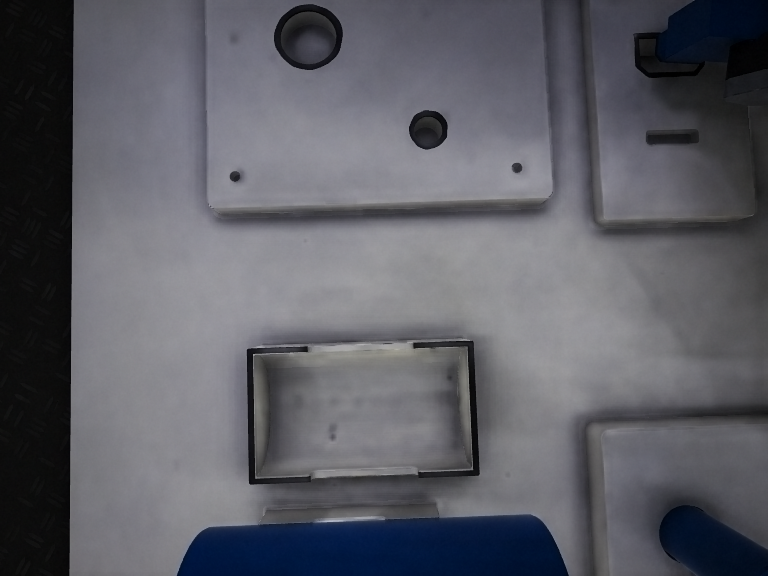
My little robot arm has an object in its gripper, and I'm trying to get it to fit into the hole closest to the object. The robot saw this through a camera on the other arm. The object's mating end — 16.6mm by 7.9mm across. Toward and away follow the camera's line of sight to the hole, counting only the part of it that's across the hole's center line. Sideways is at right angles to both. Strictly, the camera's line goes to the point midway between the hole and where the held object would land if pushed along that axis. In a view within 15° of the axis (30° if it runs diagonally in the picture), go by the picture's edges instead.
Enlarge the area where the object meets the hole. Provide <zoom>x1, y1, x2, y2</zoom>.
<zoom>598, 0, 768, 170</zoom>
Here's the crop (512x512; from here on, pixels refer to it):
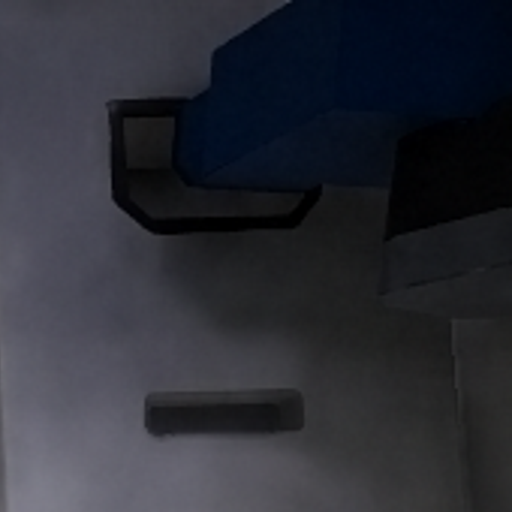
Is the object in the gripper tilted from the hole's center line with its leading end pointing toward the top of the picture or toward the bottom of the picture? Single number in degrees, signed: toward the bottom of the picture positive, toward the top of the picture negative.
-11
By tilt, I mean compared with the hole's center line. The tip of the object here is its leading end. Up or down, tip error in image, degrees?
Up 11°
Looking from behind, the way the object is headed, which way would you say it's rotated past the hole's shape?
Clockwise.
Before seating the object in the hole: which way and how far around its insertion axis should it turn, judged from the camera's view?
counterclockwise 3°
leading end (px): (246, 151)
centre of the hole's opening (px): (216, 164)
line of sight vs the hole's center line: 40°
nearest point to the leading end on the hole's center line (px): (242, 140)
